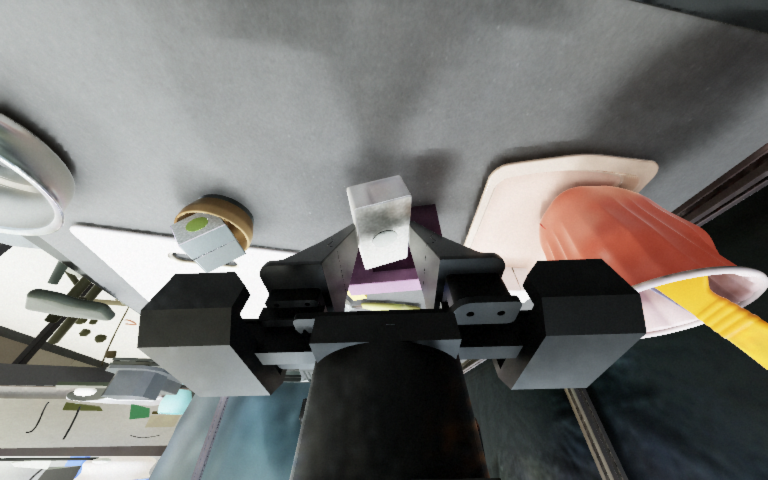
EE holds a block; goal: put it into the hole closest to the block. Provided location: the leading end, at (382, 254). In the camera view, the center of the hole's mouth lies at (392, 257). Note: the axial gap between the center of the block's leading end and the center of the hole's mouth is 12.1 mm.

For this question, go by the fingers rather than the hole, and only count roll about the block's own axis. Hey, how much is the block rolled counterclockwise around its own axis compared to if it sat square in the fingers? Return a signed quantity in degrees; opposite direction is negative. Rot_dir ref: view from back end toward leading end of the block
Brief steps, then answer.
Across its leading end, its midline runs from (362, 260) to (402, 248)
Square in the fingers, that would run from (361, 254) to (404, 253)
So it's rolled about 17° counterclockwise
=> +17

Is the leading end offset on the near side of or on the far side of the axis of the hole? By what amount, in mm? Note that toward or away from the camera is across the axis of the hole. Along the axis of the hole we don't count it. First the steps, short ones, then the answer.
Leading end at (382, 254), hole at (392, 257)
Gap along the axis ≈ 12.1 mm
Pushed straight in, it lands at (385, 262)
Its miss has a component of 2.8 px to the near side
Scale that way ≈ 0.91 px/mm
Offset = 2.8 / 0.91 = 3.1 mm
=> 3.1 mm to the near side

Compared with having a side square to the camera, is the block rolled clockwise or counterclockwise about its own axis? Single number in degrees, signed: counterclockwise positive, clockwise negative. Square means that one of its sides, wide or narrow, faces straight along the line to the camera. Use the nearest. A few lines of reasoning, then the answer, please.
Across its leading end, its midline runs from (362, 260) to (402, 248)
Square to the camera, that would run from (361, 255) to (404, 252)
So it's rolled about 14° counterclockwise
=> +14

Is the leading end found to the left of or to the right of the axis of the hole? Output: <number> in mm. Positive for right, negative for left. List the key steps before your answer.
Leading end at (382, 254), hole at (392, 257)
Gap along the axis ≈ 12.1 mm
Pushed straight in, it lands at (385, 262)
Its miss has a component of 8.3 px left
Scale that way ≈ 1.13 px/mm
Offset = 8.3 / 1.13 = 7.3 mm
=> -7.3

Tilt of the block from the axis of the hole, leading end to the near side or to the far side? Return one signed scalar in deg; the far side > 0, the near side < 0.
+5

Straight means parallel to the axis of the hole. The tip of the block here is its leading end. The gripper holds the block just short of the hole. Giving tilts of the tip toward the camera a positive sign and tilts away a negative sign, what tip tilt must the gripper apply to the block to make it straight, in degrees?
+5°

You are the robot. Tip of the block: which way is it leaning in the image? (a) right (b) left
b

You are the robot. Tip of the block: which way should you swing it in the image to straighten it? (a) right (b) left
a

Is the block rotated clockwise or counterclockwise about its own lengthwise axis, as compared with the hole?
counterclockwise

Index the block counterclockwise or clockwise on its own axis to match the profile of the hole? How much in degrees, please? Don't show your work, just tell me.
17 degrees clockwise

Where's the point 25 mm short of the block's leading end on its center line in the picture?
(381, 236)

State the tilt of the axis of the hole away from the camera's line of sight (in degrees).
37

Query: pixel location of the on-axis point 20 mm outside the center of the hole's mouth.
(389, 243)

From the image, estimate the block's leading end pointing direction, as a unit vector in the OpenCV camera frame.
[0.04, 0.59, 0.80]

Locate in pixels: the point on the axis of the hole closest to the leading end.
(390, 249)

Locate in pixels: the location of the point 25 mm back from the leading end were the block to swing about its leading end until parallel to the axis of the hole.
(377, 234)
